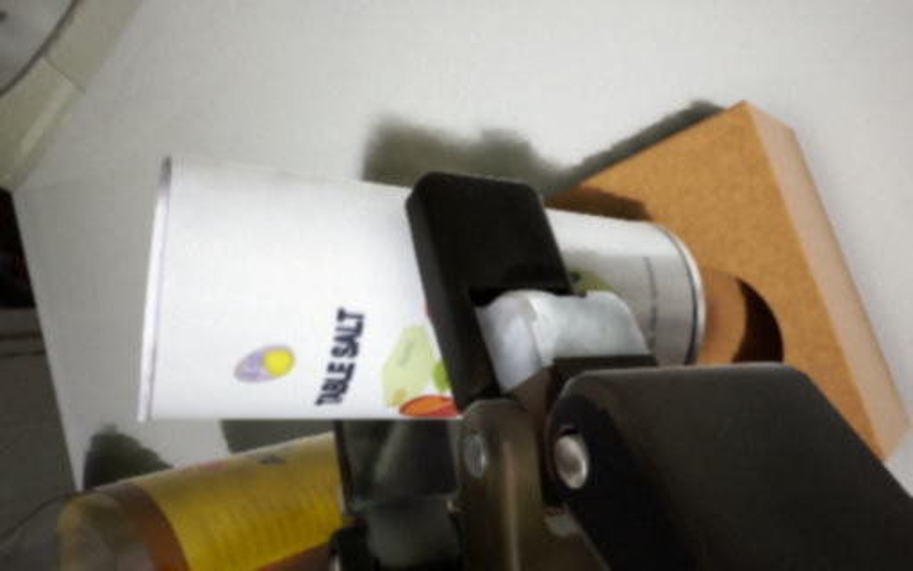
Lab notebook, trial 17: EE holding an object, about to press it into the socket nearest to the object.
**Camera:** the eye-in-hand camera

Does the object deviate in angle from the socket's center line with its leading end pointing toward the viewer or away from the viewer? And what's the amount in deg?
25 degrees toward
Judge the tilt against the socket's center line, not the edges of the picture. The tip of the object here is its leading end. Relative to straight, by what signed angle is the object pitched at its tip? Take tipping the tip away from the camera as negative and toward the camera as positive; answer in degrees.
+25°
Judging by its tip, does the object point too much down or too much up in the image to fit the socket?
down
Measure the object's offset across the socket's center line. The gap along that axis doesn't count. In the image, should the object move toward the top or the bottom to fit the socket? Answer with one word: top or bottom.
bottom
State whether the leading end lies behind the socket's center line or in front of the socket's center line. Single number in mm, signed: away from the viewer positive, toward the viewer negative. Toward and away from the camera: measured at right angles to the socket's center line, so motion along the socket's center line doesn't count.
-2.7
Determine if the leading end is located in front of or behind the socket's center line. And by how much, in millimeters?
2.7 mm in front
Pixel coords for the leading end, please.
(631, 320)
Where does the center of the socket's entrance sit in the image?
(690, 350)
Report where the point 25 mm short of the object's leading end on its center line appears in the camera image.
(527, 311)
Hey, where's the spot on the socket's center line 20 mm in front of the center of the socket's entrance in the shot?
(657, 358)
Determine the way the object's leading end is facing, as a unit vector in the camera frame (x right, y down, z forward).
[0.91, 0.09, 0.42]
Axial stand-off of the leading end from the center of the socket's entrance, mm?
34.7 mm
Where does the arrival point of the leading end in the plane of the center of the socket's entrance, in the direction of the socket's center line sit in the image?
(693, 312)
